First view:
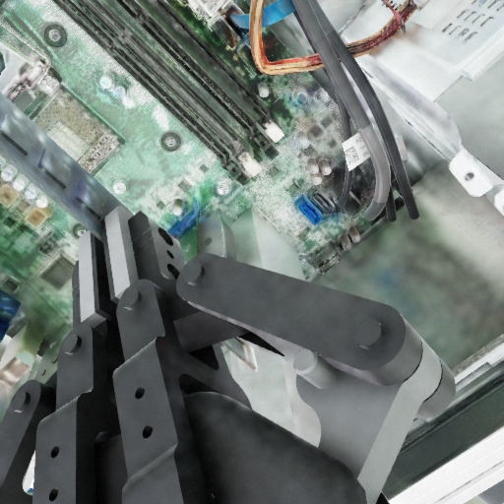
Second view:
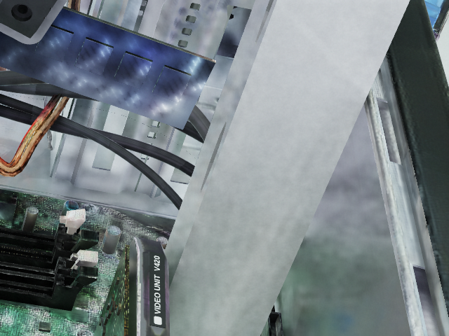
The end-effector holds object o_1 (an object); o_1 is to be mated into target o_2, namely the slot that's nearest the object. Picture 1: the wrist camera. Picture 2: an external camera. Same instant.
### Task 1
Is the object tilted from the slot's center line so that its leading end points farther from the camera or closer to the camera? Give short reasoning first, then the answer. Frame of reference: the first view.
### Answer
Leading end at (250, 342)
50 mm back along its center line: (160, 263)
If it were straight, that would be at (150, 263)
The difference has a component of 5.9 px closer to the camera
At about 0.88 px/mm, that's 5.9 / 0.88 = 6.7 mm
Its back end leans asin(6.7 / 50) = 8° that way, so its leading end points farther from the camera
Answer: Farther

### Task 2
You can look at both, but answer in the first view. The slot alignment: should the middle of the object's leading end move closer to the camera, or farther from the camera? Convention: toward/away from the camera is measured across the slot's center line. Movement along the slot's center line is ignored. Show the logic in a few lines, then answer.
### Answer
The first view: leading end at (250, 342), slot at (240, 348)
The second view: leading end at (199, 95), slot at (213, 157)
Let g be the gap along the axis, d the offset away from the first view's camera, and s the offset downward in the first view
s ≈ -4.1 mm
In the first view it looks -1.6 mm out along the axis: 0.87 g + 0.48 d = -1.6
In the second view it looks -19.4 mm across the axis (down is positive): 0.98 d + 0.22 s = -19.4
Solving: g = 8.6 mm, d = -18.9 mm
Answer: Farther
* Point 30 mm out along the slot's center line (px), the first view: (187, 307)
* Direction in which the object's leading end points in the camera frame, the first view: [0.60, 0.61, 0.51]
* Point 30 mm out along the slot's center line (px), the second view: (125, 140)
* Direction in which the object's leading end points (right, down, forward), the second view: [0.93, 0.32, 0.21]
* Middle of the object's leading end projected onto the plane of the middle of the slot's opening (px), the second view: (224, 100)
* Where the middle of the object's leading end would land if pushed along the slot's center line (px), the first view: (265, 355)

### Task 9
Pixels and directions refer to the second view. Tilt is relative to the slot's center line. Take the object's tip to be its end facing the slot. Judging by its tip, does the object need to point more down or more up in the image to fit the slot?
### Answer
up
